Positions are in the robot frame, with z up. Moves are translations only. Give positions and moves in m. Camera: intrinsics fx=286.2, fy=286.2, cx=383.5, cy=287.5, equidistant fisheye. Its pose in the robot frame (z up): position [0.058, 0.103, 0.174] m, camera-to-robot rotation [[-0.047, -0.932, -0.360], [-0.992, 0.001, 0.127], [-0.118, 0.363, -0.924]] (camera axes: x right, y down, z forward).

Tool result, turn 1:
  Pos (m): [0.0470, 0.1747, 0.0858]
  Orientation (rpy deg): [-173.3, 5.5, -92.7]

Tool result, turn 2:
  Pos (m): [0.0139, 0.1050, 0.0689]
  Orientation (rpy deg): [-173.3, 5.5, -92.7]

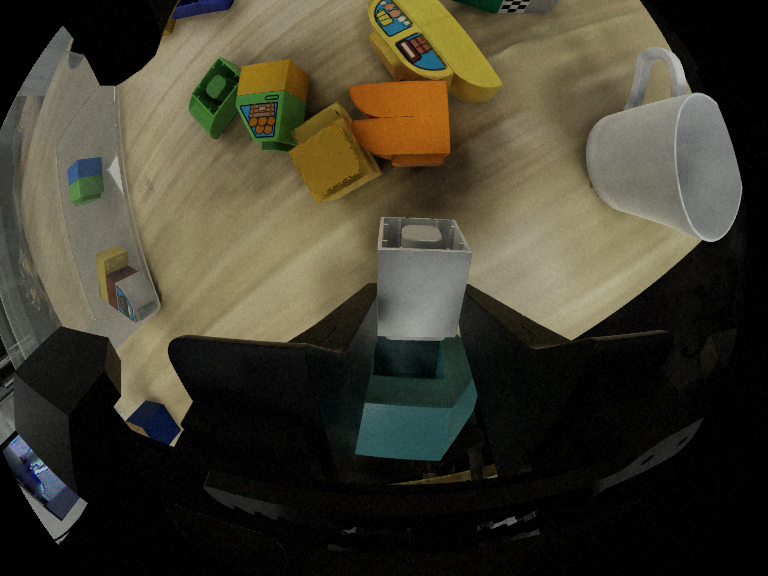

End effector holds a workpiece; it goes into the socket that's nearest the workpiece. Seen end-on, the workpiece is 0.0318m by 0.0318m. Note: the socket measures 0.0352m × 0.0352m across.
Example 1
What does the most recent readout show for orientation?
[-173.3, 5.5, -92.7]
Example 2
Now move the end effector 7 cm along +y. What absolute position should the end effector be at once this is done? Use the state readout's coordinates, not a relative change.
[0.0139, 0.1750, 0.0689]
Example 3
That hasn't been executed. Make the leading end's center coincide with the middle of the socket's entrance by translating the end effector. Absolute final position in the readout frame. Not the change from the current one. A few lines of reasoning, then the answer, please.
Now at [0.0139, 0.1050, 0.0689]
Move by [-0.0157, 0.0041, 0.0038]
x: 0.0139 - 0.0157 = -0.0018
y: 0.1050 + 0.0041 = 0.1091
z: 0.0689 + 0.0038 = 0.0727
Final answer: [-0.0018, 0.1091, 0.0727]
